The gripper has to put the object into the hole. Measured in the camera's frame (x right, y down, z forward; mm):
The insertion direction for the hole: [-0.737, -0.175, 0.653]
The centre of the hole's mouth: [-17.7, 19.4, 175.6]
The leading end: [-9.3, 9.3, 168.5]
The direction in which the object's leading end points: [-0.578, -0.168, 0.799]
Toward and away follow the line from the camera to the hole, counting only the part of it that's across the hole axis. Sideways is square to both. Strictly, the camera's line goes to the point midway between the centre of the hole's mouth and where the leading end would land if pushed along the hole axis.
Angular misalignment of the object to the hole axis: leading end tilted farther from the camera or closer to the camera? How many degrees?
12° farther
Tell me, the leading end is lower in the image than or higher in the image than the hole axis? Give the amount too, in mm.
11 mm higher
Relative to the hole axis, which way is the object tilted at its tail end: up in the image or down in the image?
Down
